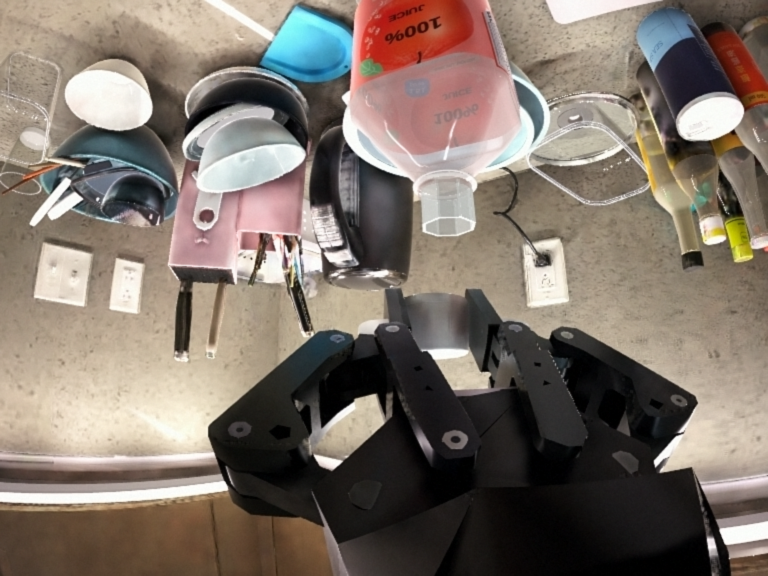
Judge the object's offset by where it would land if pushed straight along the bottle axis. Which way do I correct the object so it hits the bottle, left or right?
right
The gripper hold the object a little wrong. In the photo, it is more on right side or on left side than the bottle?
Left side
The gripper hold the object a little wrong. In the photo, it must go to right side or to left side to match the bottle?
Right side
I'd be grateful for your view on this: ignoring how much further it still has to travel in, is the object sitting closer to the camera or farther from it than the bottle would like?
closer
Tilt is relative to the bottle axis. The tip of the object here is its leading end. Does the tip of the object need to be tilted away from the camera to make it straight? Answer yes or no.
no
